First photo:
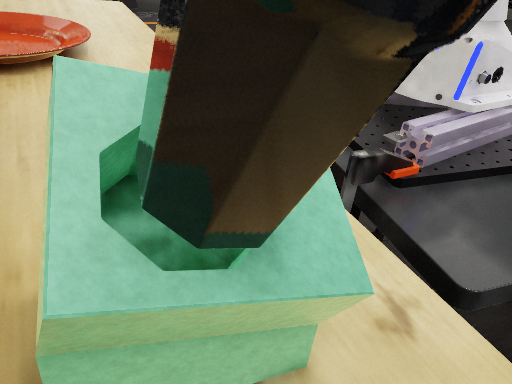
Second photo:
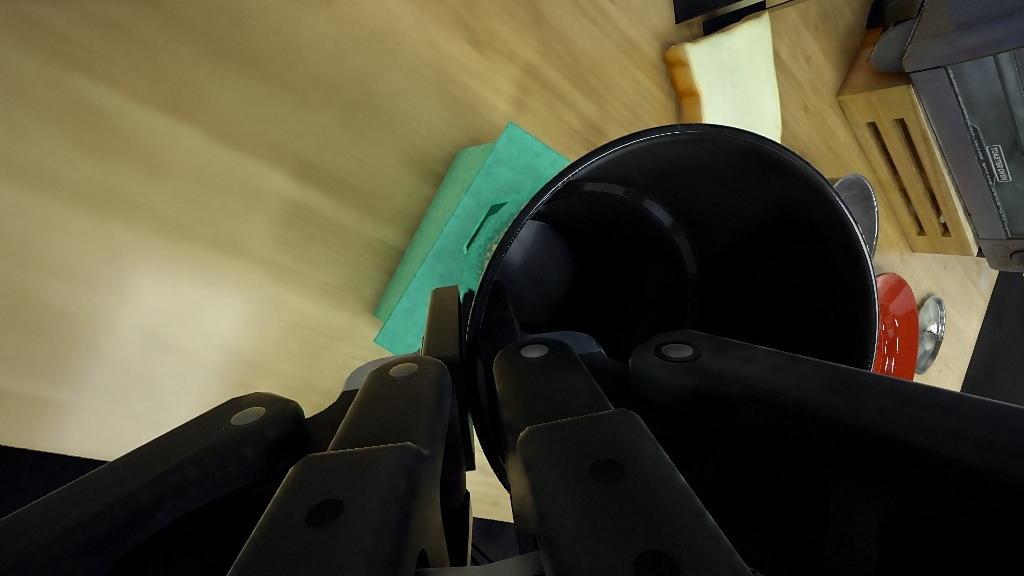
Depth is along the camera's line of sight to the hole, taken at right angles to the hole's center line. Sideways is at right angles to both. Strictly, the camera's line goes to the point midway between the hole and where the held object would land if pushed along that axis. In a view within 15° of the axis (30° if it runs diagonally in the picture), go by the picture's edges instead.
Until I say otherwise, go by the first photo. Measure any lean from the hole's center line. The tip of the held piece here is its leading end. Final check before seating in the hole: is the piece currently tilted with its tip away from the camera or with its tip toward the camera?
It is tilted with its tip 6.2° toward the camera.
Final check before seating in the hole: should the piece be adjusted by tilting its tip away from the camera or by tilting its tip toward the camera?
It should be adjusted by tilting its tip 6.2° away from the camera.
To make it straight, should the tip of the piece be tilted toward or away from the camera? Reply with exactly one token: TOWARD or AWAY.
AWAY
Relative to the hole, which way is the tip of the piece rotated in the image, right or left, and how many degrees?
Right, 5.7 degrees
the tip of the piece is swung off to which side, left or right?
right
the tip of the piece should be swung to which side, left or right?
left
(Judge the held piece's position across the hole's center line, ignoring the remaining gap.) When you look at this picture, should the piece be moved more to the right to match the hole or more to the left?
left
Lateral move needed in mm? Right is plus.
-6.2 mm
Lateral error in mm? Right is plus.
6.2 mm
